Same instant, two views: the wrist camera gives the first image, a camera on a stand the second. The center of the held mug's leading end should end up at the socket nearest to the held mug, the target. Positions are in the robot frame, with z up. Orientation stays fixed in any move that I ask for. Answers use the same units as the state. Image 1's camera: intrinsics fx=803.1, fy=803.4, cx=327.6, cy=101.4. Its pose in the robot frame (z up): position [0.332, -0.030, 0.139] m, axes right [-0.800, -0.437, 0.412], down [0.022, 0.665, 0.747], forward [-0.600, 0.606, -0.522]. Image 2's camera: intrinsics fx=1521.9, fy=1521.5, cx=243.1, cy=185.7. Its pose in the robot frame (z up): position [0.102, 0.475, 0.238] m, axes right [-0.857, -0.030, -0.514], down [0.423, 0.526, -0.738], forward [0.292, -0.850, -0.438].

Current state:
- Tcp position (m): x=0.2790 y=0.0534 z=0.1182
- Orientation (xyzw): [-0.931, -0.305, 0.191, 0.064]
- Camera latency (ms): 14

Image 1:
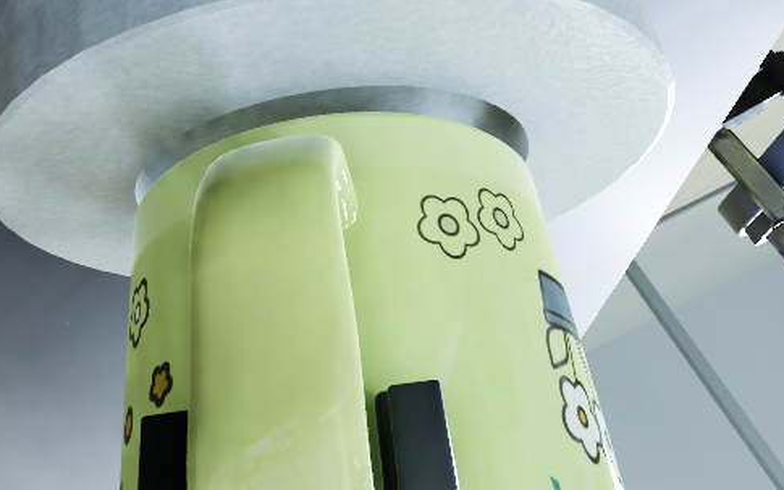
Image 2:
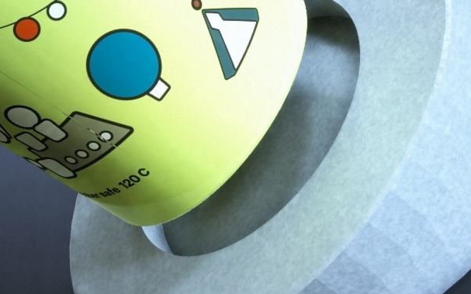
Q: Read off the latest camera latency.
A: 14 ms
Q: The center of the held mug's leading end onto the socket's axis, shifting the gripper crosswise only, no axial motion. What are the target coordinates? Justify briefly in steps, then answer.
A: Now at x=0.2790 y=0.0534 z=0.1182
Move by x=-0.0040 y=0.0044 z=-0.0002
x: 0.2790 - 0.0040 = 0.2750
y: 0.0534 + 0.0044 = 0.0578
z: 0.1182 - 0.0002 = 0.1180
=> x=0.2750 y=0.0578 z=0.1180
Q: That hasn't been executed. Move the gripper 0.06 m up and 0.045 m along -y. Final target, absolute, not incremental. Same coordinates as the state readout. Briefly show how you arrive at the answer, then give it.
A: Now at x=0.2790 y=0.0534 z=0.1182
Move by x=0.0000 y=-0.0450 z=0.0600
x: 0.2790 + 0.0000 = 0.2790
y: 0.0534 - 0.0450 = 0.0084
z: 0.1182 + 0.0600 = 0.1782
=> x=0.2790 y=0.0084 z=0.1782
